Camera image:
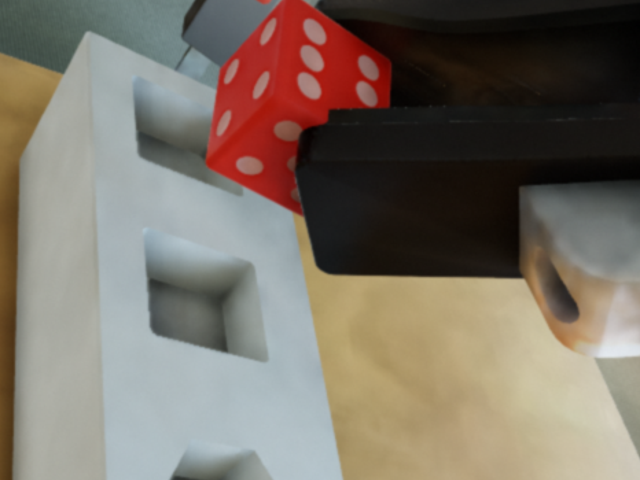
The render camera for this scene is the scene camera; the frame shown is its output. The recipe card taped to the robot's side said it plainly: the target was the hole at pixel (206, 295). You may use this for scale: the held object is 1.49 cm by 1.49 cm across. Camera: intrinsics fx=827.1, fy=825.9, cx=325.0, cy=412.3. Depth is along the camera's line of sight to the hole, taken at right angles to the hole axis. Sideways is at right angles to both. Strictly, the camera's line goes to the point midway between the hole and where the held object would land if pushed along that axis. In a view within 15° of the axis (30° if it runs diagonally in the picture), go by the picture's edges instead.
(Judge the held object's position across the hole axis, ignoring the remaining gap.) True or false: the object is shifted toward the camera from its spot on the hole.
False

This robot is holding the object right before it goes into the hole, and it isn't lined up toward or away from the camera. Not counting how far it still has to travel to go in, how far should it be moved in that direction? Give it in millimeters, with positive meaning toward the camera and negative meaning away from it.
+9 mm

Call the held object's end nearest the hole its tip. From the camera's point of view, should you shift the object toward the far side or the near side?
The near side

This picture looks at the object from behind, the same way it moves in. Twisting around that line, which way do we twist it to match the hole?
Counterclockwise.

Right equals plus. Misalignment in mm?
-6 mm

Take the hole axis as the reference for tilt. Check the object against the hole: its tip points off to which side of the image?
Left

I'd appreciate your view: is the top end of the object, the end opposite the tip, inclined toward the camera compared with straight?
Yes
